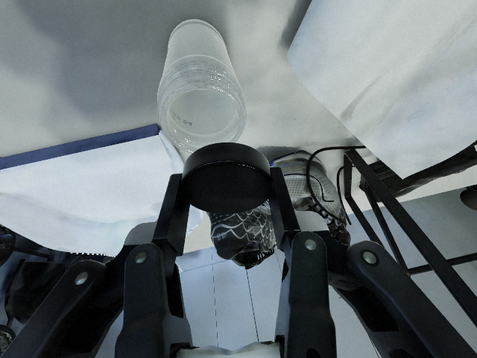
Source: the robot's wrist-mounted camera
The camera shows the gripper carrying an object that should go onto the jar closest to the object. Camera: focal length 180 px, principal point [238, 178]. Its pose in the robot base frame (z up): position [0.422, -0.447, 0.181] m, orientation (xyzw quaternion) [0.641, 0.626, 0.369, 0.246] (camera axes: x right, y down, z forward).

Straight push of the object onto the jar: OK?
No. Swing the object's back end 7 degrees right, pivoting on its leading end. Shift the object 8.8 mm left and 25.4 mm toward the camera. Then slide it straight on.
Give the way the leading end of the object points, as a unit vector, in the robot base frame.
[0.00, 0.12, -0.99]
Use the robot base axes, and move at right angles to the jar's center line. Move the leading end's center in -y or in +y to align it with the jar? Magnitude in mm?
10.4 mm -y
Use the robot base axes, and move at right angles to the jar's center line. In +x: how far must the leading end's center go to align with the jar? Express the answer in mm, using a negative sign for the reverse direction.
-24.8
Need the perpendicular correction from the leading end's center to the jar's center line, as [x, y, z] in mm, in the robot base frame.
[-24.8, -10.4, 0.0]
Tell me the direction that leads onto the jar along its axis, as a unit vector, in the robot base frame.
[0.00, 0.00, -1.00]
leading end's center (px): [227, 175]
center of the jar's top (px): [204, 126]
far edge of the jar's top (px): [209, 156]
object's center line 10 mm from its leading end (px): [227, 189]
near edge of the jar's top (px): [196, 82]
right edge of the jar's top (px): [245, 122]
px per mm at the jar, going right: 2.0
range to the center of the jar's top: 9.8 cm
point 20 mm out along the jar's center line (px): [206, 153]
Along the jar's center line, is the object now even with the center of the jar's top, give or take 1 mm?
no
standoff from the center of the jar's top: 13.3 mm
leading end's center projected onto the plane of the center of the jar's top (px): [224, 158]
